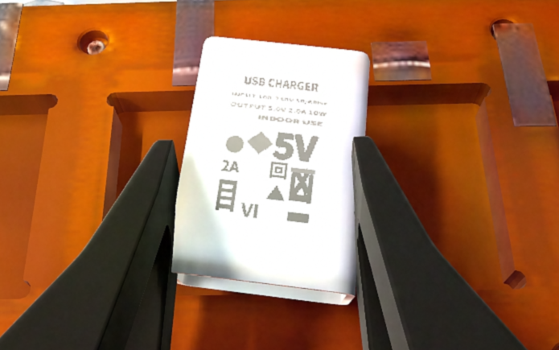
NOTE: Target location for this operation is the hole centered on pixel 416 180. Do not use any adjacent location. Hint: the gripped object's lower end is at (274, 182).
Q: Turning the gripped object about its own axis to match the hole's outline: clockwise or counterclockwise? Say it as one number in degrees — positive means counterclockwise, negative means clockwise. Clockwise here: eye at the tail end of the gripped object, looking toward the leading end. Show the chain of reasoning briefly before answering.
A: Across its leading end, its midline runs from (198, 174) to (352, 191)
Matched to the hole, that would run from (197, 184) to (352, 181)
So it's rolled about 8° clockwise
Answer: 8

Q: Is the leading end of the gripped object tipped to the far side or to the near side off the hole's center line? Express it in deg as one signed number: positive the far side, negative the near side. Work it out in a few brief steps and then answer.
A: If it were straight, the gripped object would be seen about 21° from end-on
It's seen about 13° from end-on
Its tail end leans 21 - 13 = 8° to the near side, so its leading end points to the far side
Answer: 8

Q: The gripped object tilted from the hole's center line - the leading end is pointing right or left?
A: Left

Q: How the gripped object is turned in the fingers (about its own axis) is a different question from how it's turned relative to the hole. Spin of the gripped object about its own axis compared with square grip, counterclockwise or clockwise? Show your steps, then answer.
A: Across its leading end, its midline runs from (198, 174) to (352, 191)
Square in the fingers, that would run from (197, 183) to (352, 181)
So it's rolled about 7° clockwise
Answer: Clockwise

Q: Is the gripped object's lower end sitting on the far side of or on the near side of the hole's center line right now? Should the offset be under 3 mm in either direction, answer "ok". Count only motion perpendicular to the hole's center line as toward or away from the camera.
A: Near side

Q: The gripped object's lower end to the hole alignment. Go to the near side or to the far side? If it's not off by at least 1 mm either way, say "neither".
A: Far side

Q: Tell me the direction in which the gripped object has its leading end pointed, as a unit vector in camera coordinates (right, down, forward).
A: [0.03, 0.38, 0.93]

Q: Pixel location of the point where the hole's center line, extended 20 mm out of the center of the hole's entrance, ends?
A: (430, 141)

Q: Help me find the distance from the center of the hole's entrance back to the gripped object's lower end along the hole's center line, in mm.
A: 4.1 mm

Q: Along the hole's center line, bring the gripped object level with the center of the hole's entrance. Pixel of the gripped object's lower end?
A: (275, 189)
